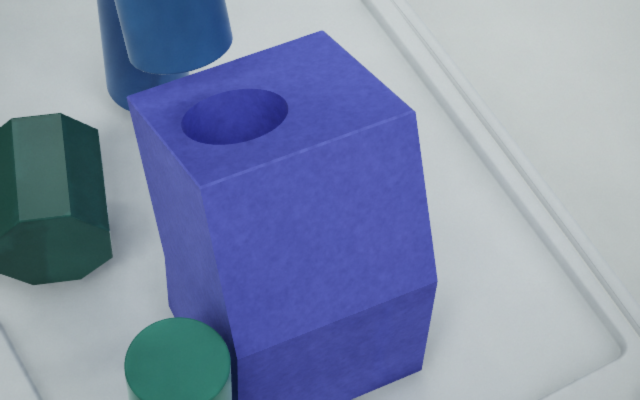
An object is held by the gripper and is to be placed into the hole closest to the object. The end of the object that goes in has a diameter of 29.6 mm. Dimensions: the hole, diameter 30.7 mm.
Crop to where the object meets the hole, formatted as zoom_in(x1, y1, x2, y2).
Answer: zoom_in(0, 0, 330, 330)
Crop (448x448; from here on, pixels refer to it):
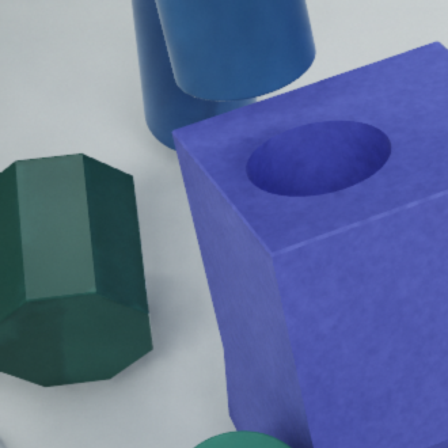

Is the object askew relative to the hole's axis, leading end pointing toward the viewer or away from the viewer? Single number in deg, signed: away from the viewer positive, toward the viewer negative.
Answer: 1.4

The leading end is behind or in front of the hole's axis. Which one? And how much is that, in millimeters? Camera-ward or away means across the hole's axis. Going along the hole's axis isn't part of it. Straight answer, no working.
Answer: 7 mm behind

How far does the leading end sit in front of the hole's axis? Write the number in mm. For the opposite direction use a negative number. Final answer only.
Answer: -7

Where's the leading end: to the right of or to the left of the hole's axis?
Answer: Left
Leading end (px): (245, 65)
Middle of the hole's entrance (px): (318, 157)
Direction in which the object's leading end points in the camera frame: [0.15, 0.82, 0.56]
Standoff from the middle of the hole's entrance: 20 mm
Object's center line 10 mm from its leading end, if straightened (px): (236, 22)
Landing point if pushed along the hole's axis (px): (264, 151)
